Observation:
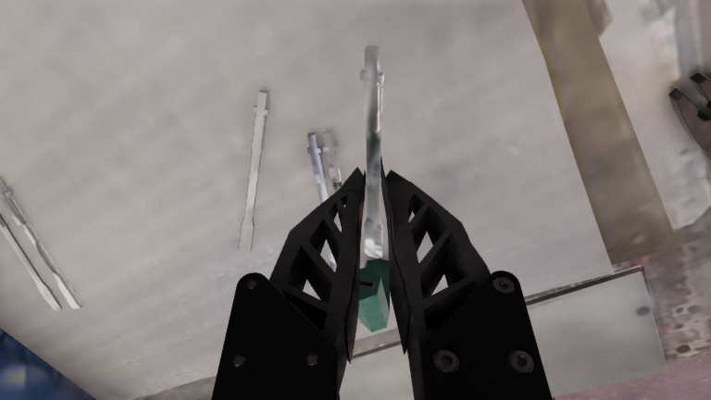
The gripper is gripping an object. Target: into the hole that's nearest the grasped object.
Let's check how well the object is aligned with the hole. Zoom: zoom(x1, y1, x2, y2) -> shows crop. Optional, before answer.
zoom(310, 220, 410, 320)
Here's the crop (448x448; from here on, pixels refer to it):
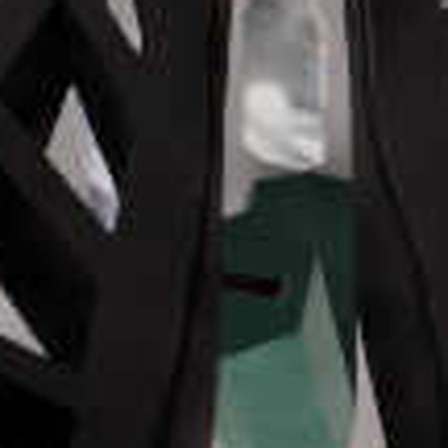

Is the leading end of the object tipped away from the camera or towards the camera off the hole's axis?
Towards

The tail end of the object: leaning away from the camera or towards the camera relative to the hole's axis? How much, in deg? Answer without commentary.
13° away

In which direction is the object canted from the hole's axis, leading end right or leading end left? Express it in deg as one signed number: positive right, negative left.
-10

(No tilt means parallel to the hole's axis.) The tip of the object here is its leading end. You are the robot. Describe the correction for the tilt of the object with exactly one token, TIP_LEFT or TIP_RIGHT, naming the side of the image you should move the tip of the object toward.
TIP_RIGHT

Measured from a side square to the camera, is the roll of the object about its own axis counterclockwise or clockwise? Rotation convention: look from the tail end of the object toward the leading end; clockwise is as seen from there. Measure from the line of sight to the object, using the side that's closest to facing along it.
Clockwise

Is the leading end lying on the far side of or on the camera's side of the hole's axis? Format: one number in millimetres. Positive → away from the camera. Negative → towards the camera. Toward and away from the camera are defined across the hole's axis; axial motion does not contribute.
6

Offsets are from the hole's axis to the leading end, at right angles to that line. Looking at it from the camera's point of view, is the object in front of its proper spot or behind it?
behind

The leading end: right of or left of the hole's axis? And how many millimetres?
7 mm right

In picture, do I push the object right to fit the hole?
No
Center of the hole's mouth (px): (238, 282)
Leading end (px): (282, 161)
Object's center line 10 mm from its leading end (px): (282, 92)
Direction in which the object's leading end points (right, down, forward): [0.03, 0.71, 0.70]
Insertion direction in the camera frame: [0.14, 0.51, 0.85]
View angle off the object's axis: 39°
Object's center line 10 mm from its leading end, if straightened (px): (270, 117)
